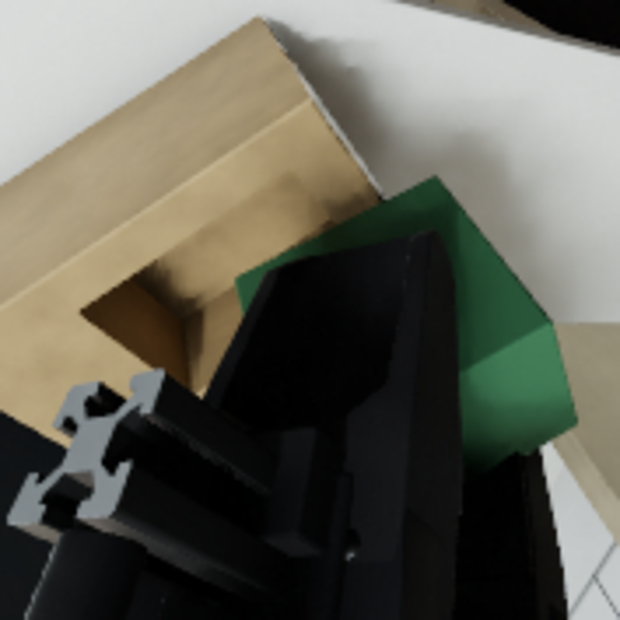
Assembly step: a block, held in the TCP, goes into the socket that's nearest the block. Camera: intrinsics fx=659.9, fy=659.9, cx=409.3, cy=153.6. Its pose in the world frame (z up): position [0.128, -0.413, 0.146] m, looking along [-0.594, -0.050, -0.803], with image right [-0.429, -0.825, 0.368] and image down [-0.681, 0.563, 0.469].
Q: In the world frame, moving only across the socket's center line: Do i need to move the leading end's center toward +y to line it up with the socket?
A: yes
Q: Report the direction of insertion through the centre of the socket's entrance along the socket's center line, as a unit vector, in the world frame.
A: [0.00, 0.00, -1.00]
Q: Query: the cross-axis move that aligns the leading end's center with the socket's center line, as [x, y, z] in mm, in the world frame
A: [4.6, 21.3, 0.0]
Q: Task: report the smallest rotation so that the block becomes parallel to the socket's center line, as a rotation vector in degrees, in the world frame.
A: [0, 1, 0]
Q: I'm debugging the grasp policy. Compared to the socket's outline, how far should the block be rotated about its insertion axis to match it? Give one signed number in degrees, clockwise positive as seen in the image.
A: -9°
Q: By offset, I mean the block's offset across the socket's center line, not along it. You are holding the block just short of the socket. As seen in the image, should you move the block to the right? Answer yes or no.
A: No
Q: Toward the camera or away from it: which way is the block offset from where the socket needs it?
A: Toward
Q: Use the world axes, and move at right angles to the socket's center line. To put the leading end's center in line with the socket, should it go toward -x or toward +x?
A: +x
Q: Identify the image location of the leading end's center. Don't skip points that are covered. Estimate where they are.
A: [361, 273]
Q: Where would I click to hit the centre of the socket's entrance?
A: [237, 290]
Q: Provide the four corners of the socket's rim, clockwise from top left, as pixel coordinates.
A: [76, 312], [290, 167], [373, 271], [191, 397]
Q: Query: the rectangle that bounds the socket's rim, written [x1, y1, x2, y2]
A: [76, 167, 373, 397]
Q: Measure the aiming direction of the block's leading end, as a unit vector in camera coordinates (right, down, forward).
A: [-0.37, -0.48, 0.80]
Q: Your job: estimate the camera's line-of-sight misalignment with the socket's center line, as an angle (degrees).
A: 40
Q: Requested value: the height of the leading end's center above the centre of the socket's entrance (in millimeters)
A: 10
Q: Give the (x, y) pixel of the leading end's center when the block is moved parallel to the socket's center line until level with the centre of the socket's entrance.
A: [344, 239]
